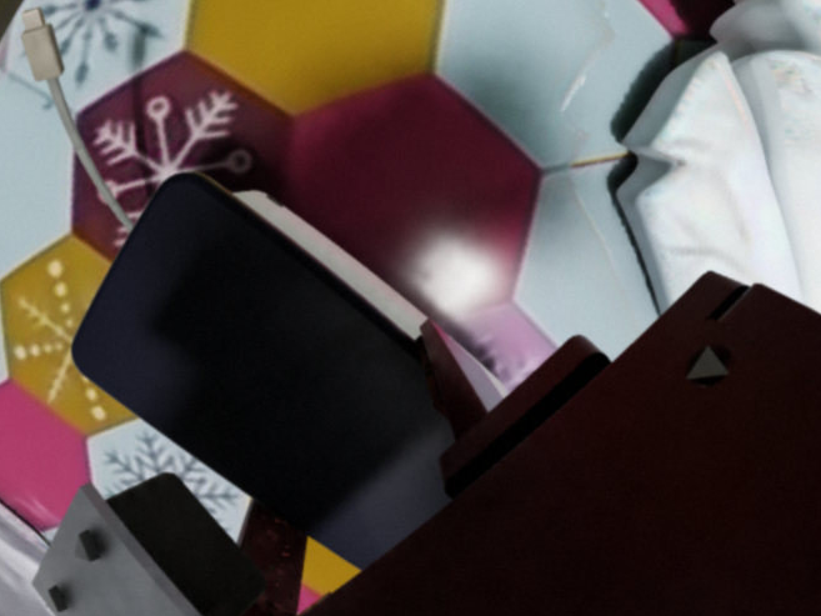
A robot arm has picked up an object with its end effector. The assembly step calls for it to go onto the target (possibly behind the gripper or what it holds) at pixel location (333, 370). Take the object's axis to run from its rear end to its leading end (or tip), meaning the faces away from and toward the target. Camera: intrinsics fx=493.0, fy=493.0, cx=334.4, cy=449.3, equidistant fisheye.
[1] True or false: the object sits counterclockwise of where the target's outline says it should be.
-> False.

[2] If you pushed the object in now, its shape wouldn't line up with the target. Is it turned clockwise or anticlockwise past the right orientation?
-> It's turned clockwise past it.

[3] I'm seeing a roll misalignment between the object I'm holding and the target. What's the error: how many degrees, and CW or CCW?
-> 2° CW

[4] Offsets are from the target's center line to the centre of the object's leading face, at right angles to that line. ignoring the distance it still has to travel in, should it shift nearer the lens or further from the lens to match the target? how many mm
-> further from the lens, 3.0 mm

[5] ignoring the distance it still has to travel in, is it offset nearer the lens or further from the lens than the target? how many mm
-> nearer the lens, 3.0 mm

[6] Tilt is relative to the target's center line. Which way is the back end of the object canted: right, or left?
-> It's canted right.

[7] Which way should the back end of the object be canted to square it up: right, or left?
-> It should be canted left.

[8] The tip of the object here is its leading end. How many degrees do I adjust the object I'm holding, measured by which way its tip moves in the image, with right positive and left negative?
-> 2°

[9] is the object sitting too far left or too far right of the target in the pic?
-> too far left

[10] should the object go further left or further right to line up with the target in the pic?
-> further right
